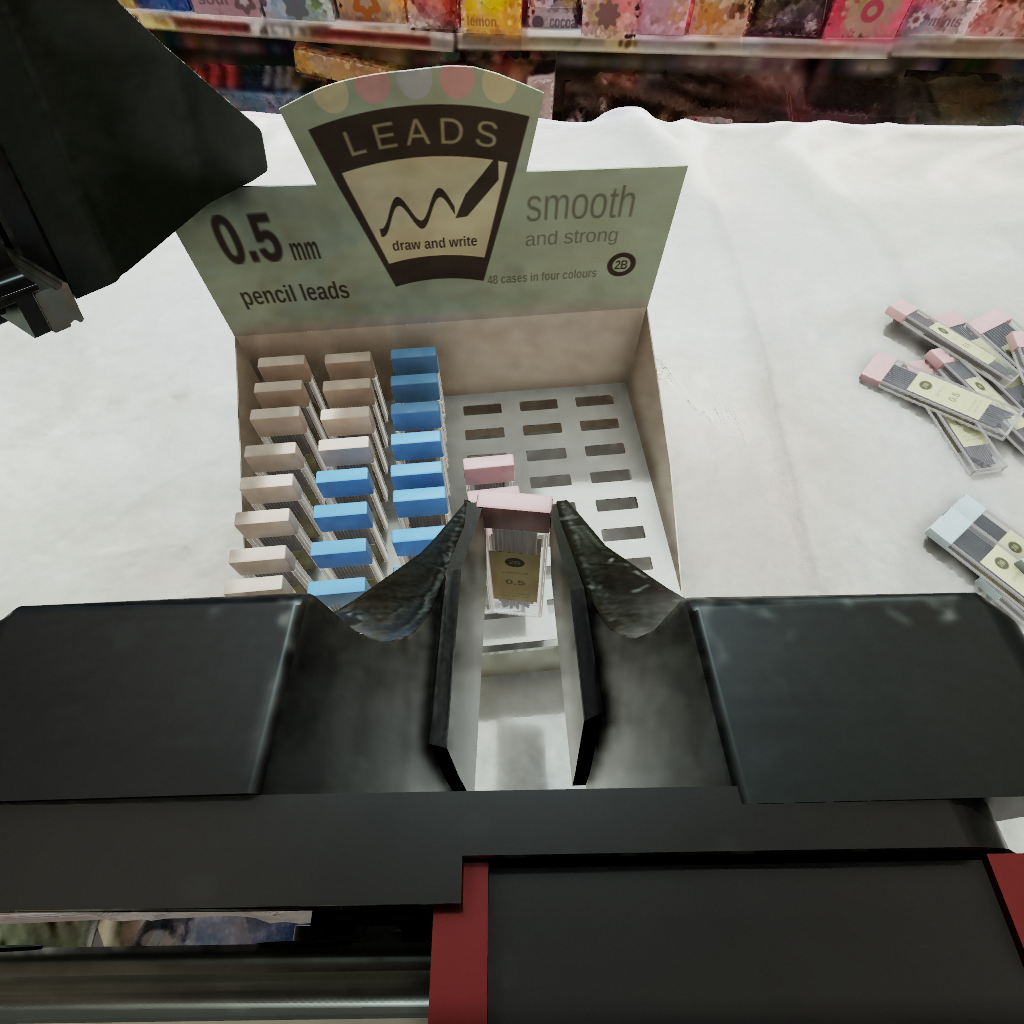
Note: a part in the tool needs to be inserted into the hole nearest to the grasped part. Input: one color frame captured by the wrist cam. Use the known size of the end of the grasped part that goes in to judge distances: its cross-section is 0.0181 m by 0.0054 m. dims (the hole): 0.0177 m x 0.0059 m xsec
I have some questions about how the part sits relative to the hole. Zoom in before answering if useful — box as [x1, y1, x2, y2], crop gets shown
[470, 500, 640, 670]
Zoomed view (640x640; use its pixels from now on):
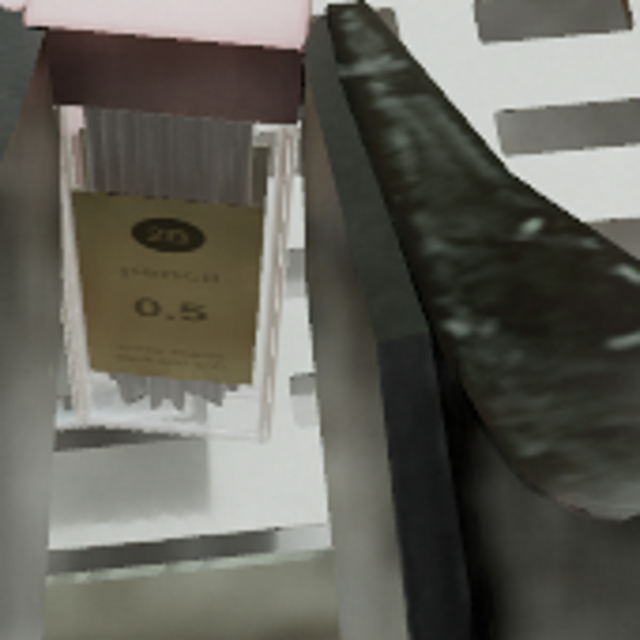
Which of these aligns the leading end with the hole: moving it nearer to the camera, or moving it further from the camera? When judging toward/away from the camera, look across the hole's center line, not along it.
further
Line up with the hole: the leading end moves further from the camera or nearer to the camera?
further
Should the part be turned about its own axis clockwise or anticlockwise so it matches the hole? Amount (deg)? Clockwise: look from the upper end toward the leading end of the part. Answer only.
anticlockwise, 12°
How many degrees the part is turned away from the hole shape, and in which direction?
12° clockwise
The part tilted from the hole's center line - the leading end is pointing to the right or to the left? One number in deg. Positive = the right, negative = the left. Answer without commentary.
+1
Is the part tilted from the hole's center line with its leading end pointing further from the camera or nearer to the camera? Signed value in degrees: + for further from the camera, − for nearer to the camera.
0
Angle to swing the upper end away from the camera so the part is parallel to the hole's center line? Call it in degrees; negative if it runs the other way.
0
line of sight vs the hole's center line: 20°
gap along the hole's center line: 19.0 mm
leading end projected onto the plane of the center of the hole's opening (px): [173, 477]
